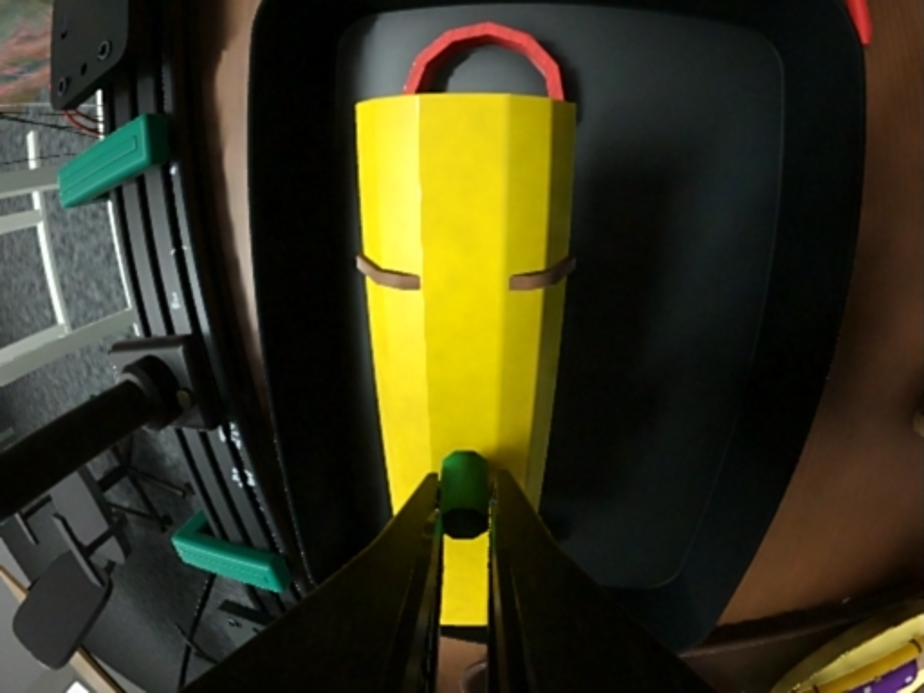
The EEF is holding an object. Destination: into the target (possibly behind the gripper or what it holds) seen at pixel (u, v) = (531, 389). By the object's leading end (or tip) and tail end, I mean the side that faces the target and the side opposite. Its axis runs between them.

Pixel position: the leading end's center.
[466, 414]

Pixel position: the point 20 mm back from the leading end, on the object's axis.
[464, 467]

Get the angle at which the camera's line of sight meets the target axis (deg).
25.5

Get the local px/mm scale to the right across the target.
3.5

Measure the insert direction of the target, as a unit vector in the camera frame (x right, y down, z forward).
[0.23, -0.34, 0.91]

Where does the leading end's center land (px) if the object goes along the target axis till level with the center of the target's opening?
[479, 385]

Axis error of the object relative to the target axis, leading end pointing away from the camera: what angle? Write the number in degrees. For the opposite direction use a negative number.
-4.2

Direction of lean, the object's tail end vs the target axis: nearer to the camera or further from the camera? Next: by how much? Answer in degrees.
4.2 deg further

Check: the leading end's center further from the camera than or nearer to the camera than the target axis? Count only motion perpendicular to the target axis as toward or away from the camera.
Further

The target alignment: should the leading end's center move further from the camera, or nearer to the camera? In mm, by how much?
4.1 mm nearer

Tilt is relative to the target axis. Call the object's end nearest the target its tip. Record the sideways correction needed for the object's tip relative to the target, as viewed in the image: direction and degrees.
Right, 13.1°

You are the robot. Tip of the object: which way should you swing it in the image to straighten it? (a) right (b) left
a

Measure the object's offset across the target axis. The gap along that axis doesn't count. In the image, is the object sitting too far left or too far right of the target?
Left

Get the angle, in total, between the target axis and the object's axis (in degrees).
13.7
